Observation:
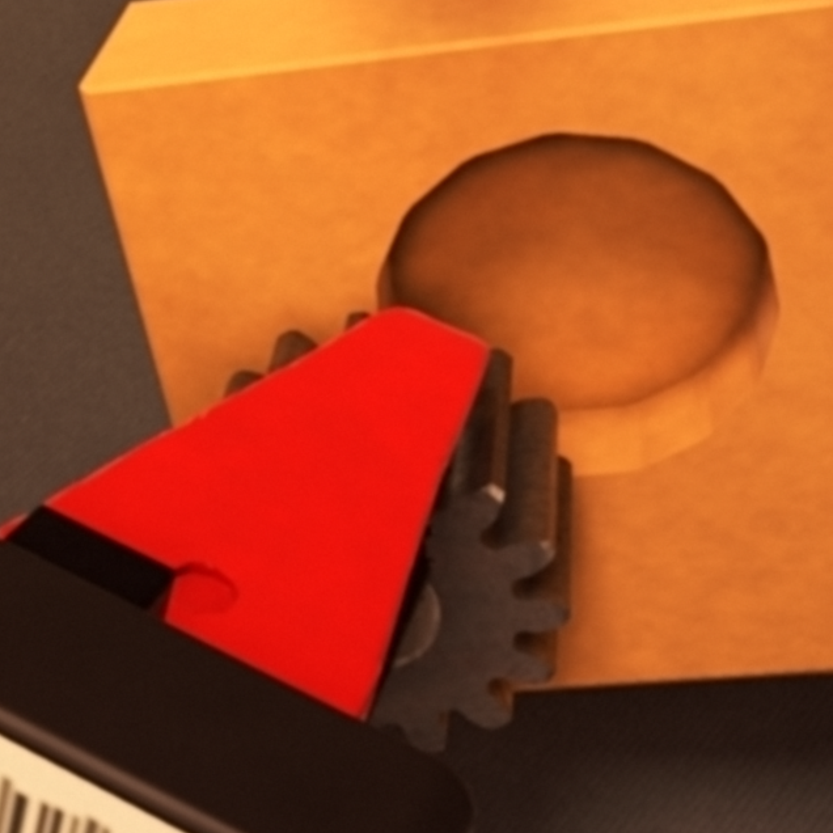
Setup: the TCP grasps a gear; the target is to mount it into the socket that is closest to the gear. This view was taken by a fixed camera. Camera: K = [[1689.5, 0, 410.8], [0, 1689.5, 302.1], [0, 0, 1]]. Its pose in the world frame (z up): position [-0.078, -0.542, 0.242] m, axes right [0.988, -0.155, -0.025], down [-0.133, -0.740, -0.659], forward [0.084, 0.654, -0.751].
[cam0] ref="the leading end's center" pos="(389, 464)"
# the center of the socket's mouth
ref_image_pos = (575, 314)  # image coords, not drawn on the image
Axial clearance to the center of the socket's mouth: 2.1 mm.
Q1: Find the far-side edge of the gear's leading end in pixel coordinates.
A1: (382, 603)

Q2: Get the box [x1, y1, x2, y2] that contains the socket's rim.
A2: [376, 134, 776, 476]

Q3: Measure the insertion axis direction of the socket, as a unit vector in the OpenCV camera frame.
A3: [0.08, -0.51, 0.86]

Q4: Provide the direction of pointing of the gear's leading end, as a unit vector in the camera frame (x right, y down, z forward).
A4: [0.09, -0.51, 0.85]

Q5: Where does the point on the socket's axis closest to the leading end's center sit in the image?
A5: (575, 324)

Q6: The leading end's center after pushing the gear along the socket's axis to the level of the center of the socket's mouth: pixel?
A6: (390, 454)

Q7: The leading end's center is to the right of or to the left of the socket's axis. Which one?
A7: left

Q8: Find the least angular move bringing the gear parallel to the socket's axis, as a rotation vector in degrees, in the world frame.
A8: [0, 0, 1]

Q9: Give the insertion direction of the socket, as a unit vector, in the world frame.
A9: [0.22, 0.93, -0.31]

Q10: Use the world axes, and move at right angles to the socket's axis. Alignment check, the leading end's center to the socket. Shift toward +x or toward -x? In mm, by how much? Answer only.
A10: +x, 21.2 mm

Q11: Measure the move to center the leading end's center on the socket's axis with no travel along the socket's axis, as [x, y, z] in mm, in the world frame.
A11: [21.2, 1.3, 18.9]

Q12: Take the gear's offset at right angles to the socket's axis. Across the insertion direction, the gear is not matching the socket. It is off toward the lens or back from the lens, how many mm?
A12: Back from the lens, 20.8 mm.

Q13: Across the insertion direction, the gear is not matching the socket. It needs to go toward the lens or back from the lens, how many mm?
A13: Toward the lens, 20.8 mm.

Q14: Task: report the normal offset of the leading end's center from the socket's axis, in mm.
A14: 28.5 mm
